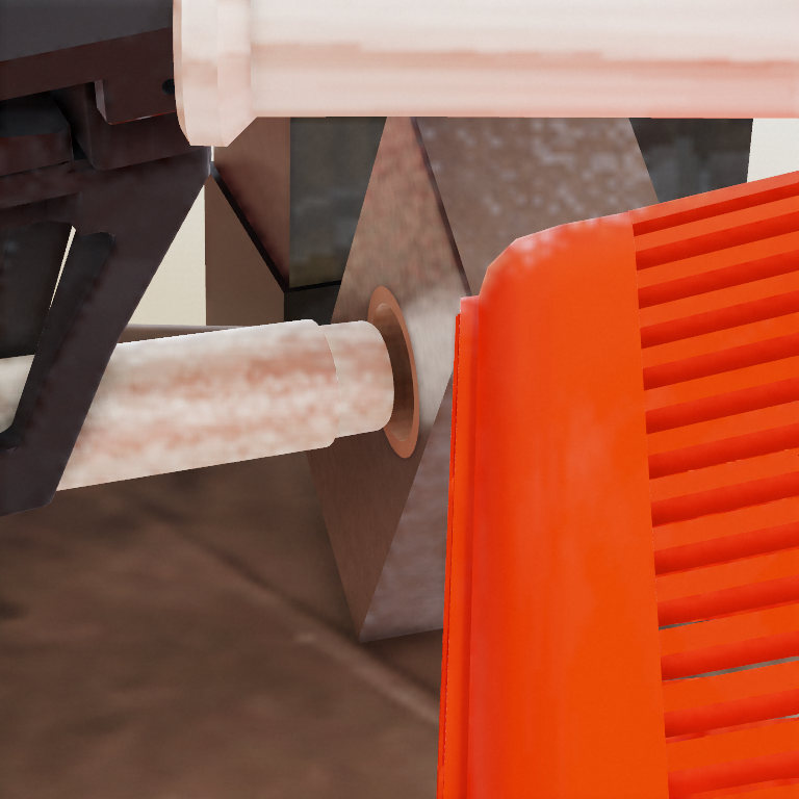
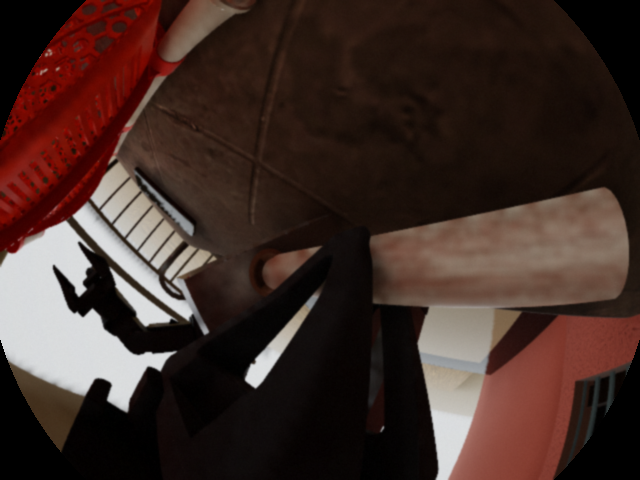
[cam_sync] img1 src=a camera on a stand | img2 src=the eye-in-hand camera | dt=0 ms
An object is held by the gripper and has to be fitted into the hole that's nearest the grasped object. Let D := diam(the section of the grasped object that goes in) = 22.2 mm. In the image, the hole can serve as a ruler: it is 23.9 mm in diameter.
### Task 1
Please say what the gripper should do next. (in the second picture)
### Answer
Swing the object's tail end 4.4° away from the camera, pivoting on its leading end. Move the object 1.7 mm toward the camera. Then slide it straight in.
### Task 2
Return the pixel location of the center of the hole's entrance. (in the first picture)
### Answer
(392, 372)
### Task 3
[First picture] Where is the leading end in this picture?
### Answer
(375, 374)
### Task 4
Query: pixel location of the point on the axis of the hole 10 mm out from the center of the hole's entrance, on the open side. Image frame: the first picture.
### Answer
(336, 380)
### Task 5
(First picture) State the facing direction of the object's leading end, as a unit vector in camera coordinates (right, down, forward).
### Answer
[0.93, -0.14, 0.34]
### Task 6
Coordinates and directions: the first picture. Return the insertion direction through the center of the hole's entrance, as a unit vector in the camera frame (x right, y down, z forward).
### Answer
[0.95, -0.14, 0.27]
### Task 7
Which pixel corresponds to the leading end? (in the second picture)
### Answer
(276, 273)
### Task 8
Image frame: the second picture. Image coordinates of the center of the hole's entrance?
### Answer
(271, 273)
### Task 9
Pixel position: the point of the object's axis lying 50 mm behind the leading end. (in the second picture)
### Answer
(330, 271)
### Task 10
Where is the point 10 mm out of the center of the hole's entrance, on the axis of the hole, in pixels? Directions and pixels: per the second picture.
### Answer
(280, 273)
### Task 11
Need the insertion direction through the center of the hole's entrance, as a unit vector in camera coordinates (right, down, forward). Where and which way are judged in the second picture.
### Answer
[-0.67, 0.12, 0.73]
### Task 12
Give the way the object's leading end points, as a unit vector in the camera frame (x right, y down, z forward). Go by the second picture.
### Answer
[-0.61, 0.13, 0.78]
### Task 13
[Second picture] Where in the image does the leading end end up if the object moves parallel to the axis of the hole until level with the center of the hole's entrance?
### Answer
(273, 273)
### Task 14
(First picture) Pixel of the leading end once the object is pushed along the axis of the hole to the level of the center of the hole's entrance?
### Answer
(389, 372)
